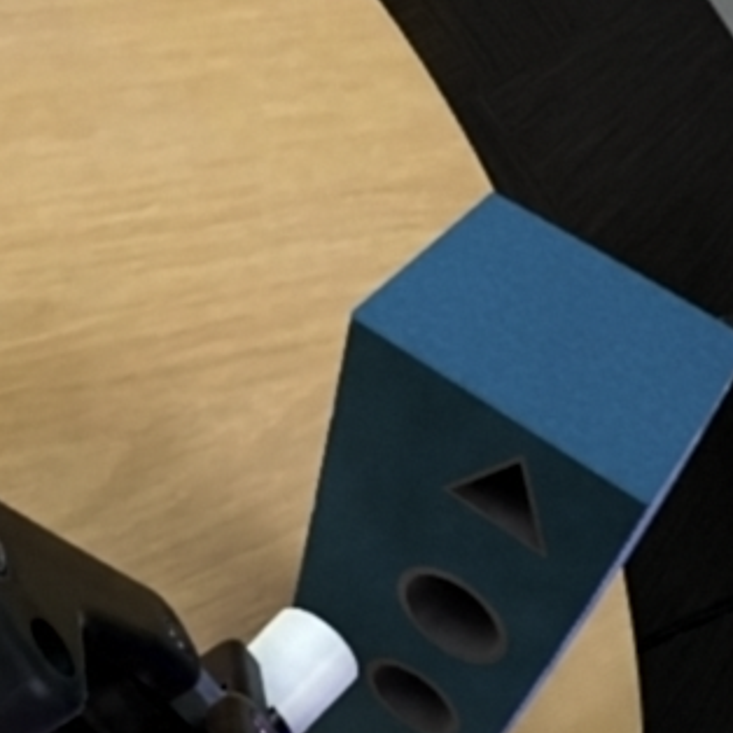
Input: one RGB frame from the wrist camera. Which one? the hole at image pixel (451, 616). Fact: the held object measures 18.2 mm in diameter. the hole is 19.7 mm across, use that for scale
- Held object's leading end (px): (319, 644)
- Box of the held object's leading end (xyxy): [281, 607, 358, 679]
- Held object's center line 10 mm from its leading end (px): (283, 680)
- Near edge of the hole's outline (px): (472, 595)
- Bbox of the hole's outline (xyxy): [405, 574, 499, 657]
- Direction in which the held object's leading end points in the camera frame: [0.66, -0.49, 0.58]
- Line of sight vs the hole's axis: 59°
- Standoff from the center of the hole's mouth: 12.6 mm
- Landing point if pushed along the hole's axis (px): (361, 600)
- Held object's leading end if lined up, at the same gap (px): (409, 665)

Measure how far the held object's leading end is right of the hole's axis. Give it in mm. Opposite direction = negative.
-14.3

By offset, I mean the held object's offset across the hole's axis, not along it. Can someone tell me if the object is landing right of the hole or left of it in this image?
It's landing left of it.

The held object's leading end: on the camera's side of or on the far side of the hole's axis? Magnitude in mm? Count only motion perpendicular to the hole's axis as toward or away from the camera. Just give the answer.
17.1 mm to the far side

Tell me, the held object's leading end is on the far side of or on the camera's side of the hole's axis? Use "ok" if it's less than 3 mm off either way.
Far side

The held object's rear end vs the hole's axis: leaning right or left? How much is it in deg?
0°
